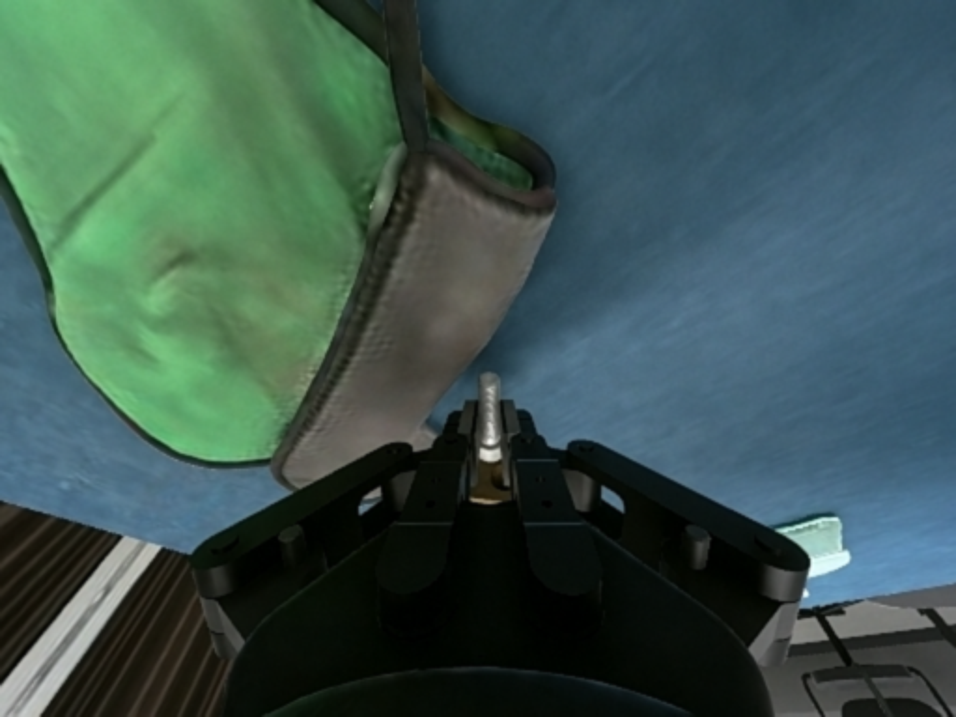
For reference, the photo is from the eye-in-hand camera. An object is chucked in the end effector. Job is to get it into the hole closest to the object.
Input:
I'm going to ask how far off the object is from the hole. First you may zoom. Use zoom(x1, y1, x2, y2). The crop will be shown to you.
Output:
zoom(400, 320, 590, 510)
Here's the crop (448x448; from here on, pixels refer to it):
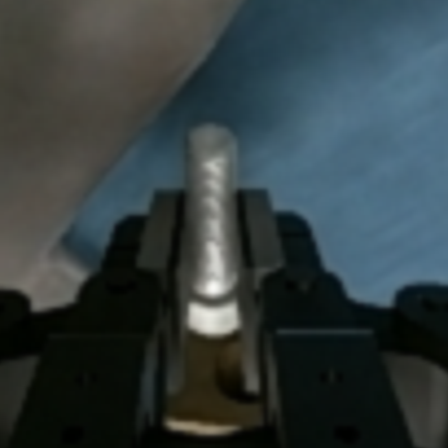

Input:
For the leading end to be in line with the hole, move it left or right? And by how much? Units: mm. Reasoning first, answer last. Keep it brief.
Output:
Leading end at [213, 307], hole at [248, 370]
Gap along the axis ≈ 22.1 mm
Pushed straight in, it lands at [225, 362]
Its miss has a component of 20.4 px left
Scale that way ≈ 4.2 px/mm
Offset = 20.4 / 4.2 = 4.9 mm
So: 4.9 mm right

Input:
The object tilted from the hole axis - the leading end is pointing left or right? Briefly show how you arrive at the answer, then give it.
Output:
Leading end at [213, 307]
30 mm back along its center line: [211, 212]
If it were straight, that would be at [193, 217]
The difference has a component of 19.0 px right
At about 5.02 px/mm, that's 19.0 / 5.02 = 3.8 mm
Its tail end leans asin(3.8 / 30) = 7° that way, so its leading end points left
So: left

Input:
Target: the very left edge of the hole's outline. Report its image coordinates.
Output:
[213, 377]

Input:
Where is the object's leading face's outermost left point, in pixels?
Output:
[177, 312]

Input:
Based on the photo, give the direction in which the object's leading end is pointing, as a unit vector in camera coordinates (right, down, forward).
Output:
[0.04, 0.80, 0.60]
